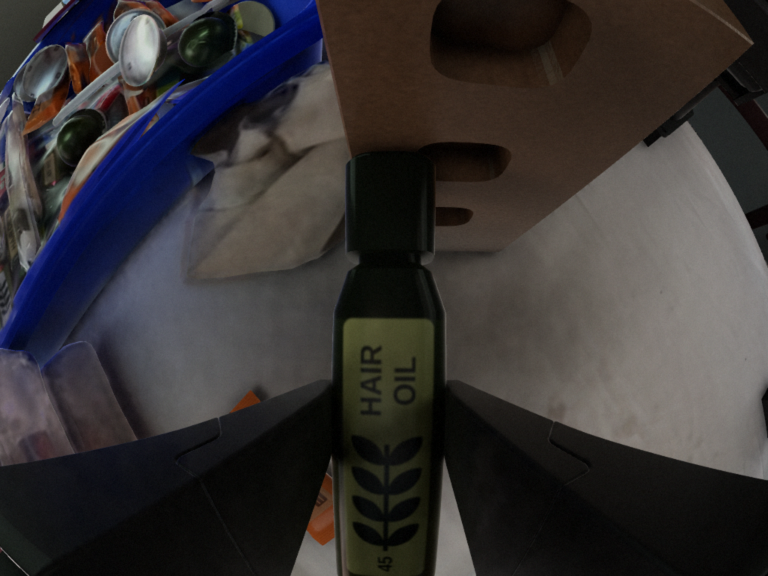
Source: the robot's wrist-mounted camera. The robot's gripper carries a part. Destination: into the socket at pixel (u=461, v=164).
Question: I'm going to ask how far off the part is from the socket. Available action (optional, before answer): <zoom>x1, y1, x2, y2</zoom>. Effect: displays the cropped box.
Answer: <zoom>100, 0, 540, 440</zoom>
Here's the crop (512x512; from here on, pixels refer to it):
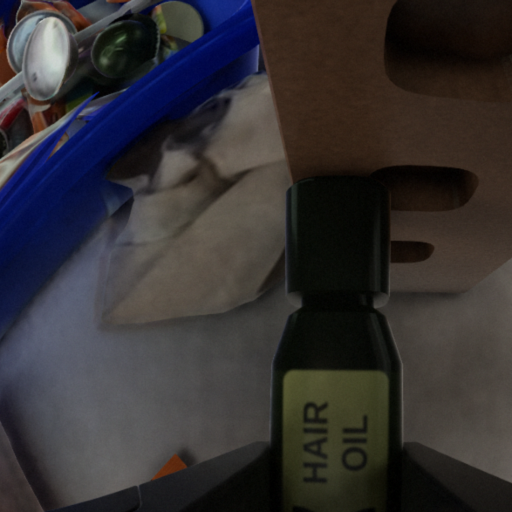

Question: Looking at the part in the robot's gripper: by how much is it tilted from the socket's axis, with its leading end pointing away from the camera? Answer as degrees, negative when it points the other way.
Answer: 0

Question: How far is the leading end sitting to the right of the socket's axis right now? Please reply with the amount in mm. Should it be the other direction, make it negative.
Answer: -18.7

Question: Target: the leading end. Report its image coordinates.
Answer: [338, 194]

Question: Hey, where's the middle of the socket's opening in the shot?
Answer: [420, 190]

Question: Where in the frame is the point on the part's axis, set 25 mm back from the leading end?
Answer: [337, 301]

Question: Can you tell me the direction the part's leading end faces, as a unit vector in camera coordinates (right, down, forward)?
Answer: [0.01, -0.99, 0.12]

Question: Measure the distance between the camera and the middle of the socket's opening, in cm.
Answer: 9.2 cm

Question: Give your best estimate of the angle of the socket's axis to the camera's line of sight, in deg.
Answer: 62

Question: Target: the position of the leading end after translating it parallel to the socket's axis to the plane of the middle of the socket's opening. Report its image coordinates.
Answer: [338, 189]
